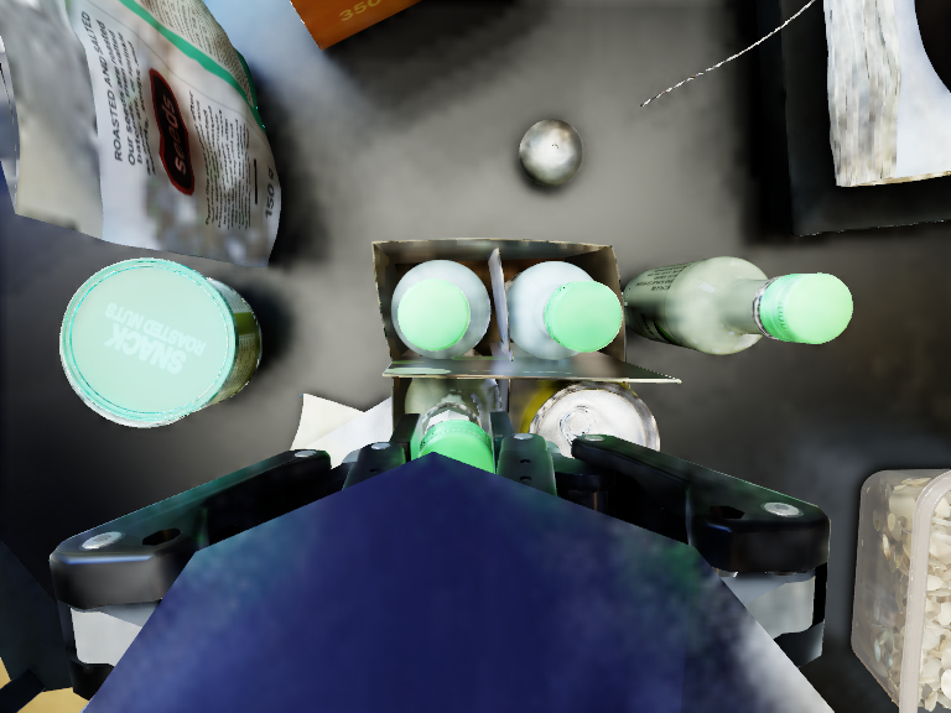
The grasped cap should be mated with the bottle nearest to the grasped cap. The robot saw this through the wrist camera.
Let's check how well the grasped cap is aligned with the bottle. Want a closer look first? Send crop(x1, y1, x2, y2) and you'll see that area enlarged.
crop(410, 370, 540, 500)
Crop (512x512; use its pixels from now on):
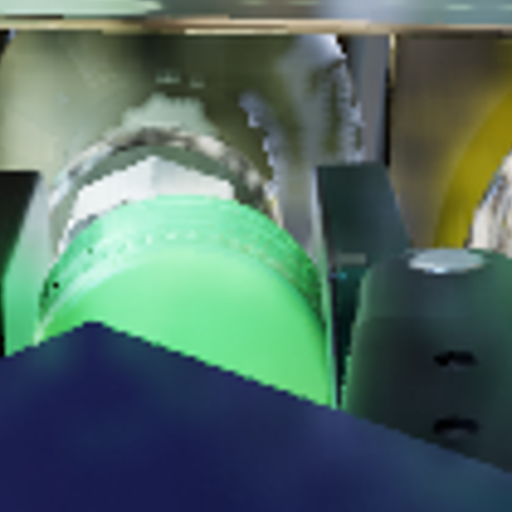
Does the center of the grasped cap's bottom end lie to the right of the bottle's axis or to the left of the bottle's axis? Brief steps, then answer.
Leading end at (184, 336), bottle at (154, 296)
Gap along the axis ≈ 12.8 mm
Pushed straight on, it lands at (186, 294)
Its miss has a component of 32.2 px to the right
Scale that way ≈ 10.85 px/mm
Offset = 32.2 / 10.85 = 3.0 mm
Answer: right
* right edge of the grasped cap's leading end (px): (332, 347)
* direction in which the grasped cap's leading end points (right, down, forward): [-0.03, -0.11, 0.99]
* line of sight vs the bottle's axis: 16 degrees
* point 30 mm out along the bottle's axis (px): (142, 405)
